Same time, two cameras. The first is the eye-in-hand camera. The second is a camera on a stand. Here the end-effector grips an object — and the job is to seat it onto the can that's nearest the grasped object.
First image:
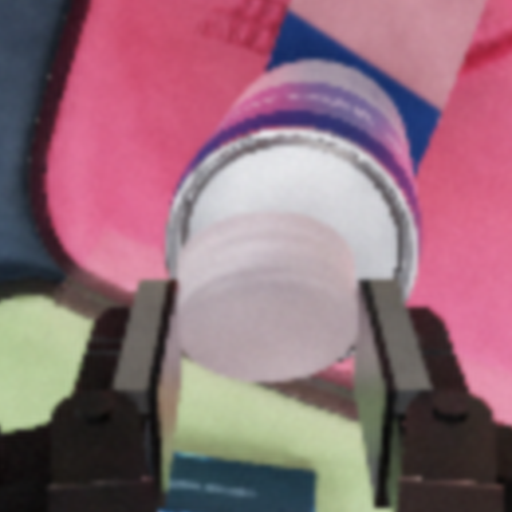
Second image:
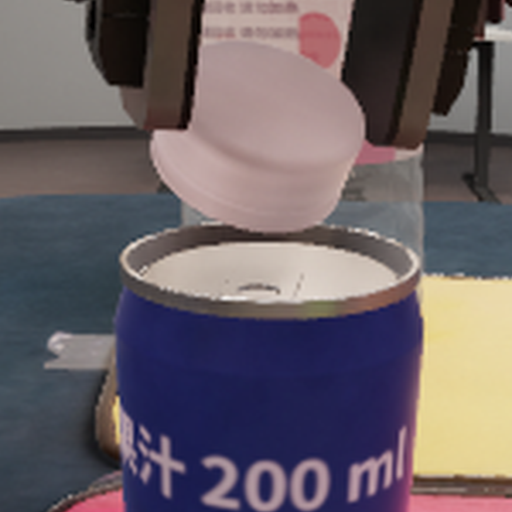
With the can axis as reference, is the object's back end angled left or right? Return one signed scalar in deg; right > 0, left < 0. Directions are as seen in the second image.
+16
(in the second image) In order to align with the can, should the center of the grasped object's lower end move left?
no
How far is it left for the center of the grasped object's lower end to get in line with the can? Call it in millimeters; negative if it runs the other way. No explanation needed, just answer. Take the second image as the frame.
-3.9
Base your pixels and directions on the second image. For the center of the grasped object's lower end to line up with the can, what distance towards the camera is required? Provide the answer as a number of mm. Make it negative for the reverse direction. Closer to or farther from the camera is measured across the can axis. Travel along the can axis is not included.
+1.0
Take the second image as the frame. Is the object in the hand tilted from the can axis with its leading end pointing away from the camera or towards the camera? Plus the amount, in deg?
away, 29°
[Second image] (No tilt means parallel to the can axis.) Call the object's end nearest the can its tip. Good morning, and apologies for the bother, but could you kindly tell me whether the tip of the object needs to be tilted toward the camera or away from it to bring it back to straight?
Toward
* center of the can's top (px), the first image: (291, 251)
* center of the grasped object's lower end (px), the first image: (265, 269)
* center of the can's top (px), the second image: (270, 268)
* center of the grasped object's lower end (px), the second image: (246, 164)
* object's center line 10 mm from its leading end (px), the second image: (263, 118)
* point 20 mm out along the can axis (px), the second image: (270, 153)
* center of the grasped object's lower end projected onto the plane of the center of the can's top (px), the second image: (247, 267)
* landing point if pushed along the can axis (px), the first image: (274, 240)
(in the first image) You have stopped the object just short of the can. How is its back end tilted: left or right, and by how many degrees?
Right, 14°
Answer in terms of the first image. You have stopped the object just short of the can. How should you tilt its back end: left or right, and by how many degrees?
Left, 14°
